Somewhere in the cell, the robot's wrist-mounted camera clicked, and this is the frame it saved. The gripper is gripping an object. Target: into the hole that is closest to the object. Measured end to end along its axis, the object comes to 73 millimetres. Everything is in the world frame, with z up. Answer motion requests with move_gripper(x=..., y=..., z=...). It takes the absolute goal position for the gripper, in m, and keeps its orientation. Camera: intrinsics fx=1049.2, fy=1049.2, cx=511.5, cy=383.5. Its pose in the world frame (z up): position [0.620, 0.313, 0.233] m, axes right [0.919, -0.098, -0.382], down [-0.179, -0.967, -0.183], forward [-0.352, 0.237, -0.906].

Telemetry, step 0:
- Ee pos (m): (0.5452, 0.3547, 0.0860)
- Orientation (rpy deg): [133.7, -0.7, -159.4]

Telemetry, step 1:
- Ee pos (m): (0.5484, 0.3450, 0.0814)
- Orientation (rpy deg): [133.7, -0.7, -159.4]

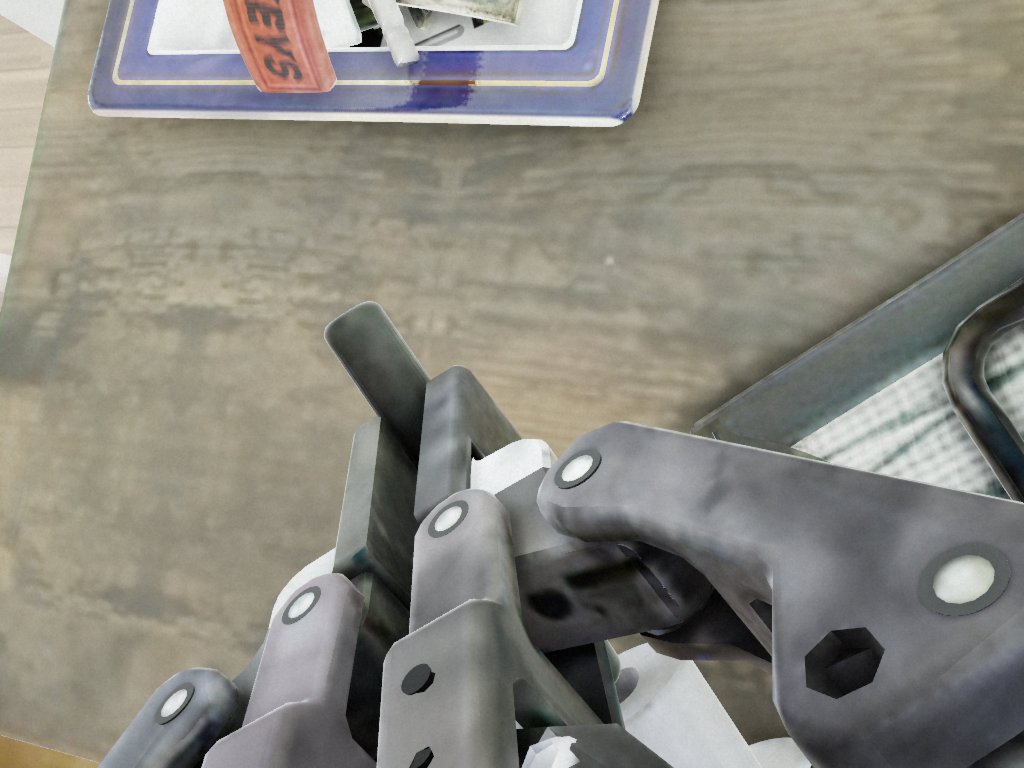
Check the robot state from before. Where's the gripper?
(0.5484, 0.3450, 0.0814)
